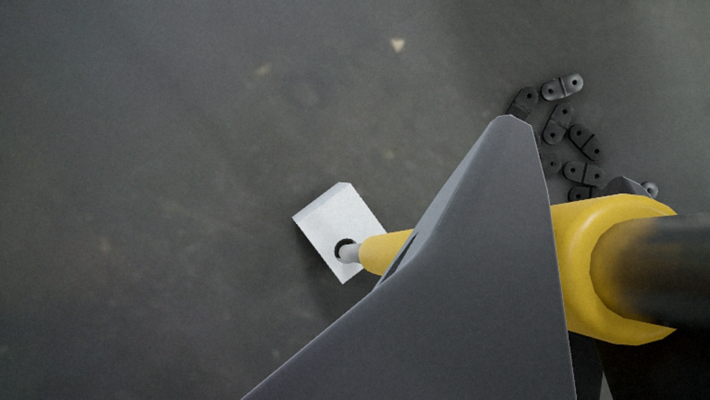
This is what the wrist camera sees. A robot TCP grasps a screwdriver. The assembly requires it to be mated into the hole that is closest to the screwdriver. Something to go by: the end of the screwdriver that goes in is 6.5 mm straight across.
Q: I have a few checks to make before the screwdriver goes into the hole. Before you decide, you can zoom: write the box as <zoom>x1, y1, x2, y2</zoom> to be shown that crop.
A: <zoom>290, 210, 390, 310</zoom>
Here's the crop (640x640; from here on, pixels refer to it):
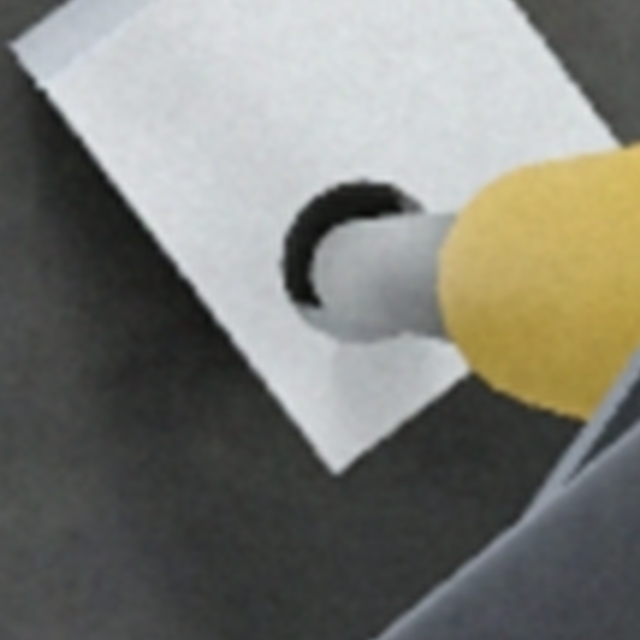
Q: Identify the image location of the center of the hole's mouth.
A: (362, 262)
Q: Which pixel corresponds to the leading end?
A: (361, 271)
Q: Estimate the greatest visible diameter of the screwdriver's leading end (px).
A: 103
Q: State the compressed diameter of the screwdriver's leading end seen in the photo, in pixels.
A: 100
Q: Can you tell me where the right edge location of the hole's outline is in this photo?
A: (445, 260)
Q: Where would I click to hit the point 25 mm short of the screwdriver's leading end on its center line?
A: (398, 273)
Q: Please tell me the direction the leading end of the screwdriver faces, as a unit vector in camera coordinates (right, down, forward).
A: [-0.10, 0.08, 0.99]
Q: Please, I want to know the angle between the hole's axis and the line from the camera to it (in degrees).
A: 10.2
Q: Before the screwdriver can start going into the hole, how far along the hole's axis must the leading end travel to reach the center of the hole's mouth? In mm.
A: Unclear when looking along the axis: roughly 0 to 22 mm. A look from the side would help.
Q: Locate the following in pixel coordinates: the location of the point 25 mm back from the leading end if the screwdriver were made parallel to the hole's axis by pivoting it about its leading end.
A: (418, 323)
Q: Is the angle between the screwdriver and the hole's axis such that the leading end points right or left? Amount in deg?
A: 2.6° right
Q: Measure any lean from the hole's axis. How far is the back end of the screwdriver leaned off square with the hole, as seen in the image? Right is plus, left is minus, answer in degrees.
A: -2.6°
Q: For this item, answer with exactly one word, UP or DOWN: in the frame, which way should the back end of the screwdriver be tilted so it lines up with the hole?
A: DOWN
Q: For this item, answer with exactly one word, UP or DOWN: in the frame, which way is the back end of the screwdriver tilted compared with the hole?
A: UP
